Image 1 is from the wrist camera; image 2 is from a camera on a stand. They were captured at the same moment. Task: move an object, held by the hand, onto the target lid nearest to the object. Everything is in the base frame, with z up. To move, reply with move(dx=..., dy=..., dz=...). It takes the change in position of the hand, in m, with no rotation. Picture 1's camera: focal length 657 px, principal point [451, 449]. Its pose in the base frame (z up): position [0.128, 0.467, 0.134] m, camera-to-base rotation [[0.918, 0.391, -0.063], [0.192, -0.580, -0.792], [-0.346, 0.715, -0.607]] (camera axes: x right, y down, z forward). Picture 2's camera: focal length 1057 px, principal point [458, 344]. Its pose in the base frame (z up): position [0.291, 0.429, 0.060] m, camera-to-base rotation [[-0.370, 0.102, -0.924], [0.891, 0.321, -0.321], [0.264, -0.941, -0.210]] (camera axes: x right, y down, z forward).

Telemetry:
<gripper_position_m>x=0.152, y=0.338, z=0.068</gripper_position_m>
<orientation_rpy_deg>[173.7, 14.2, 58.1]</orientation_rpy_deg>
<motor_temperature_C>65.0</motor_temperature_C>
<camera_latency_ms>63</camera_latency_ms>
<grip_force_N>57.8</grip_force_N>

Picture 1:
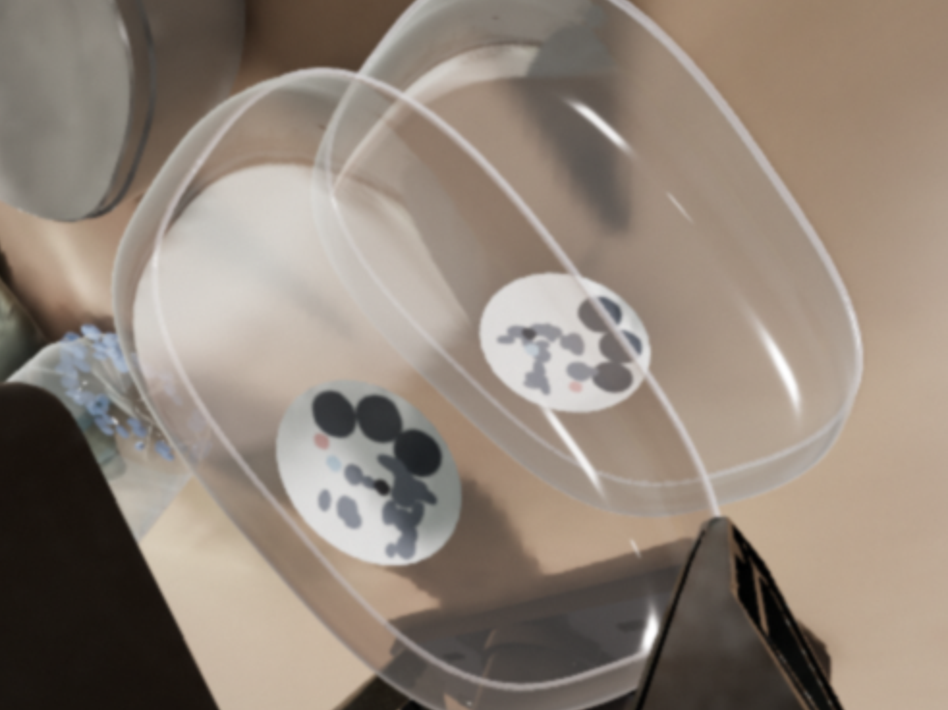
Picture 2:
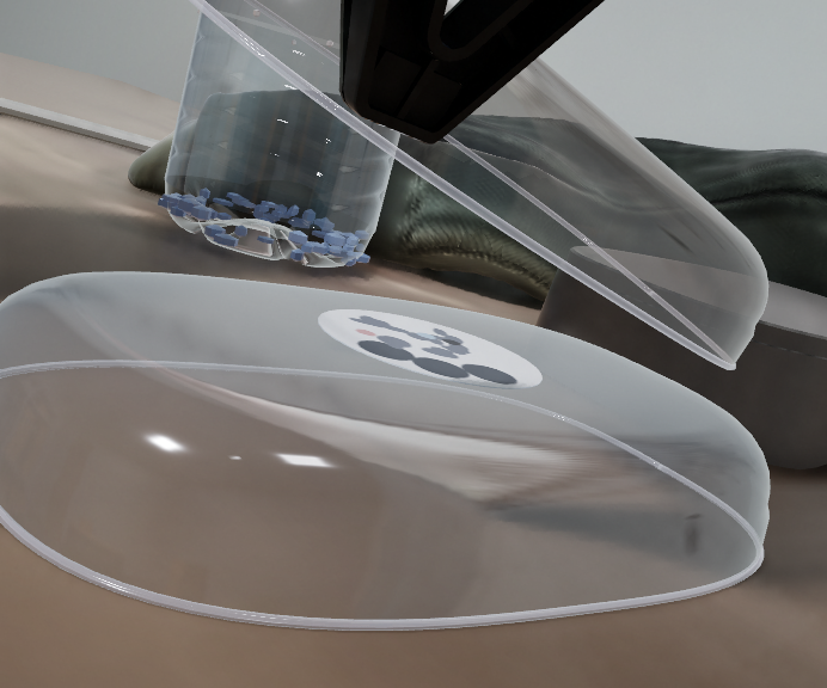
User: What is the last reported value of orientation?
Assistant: [173.7, 14.2, 58.1]
